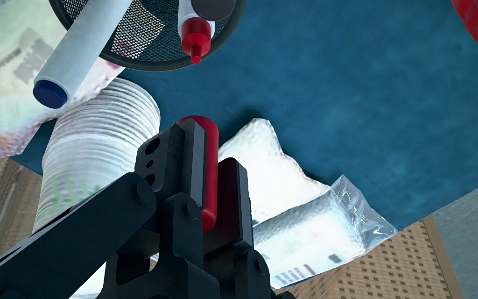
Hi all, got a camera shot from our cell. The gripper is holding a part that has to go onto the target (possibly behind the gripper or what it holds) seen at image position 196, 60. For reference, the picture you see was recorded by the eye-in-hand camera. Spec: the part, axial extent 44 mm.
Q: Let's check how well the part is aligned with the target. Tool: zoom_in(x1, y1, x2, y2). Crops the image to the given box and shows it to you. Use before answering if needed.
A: zoom_in(120, 0, 290, 170)
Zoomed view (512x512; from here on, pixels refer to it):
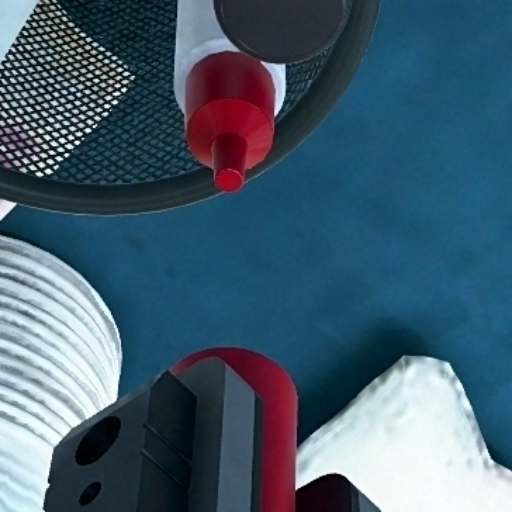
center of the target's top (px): (229, 180)
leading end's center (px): (227, 400)
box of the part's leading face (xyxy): [156, 345, 297, 452]
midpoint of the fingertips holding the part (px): (232, 508)
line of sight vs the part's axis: 40 degrees
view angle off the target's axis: 33 degrees
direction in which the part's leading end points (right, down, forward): [-0.05, -0.67, 0.74]
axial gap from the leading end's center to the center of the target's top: 33.0 mm
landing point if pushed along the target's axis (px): (233, 247)

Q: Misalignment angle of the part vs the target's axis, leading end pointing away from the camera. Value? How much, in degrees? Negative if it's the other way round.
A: 1

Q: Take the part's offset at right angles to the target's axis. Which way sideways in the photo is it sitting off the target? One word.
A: right

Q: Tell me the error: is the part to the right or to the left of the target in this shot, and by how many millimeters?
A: To the right, 1.0 millimeters

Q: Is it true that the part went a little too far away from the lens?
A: Yes
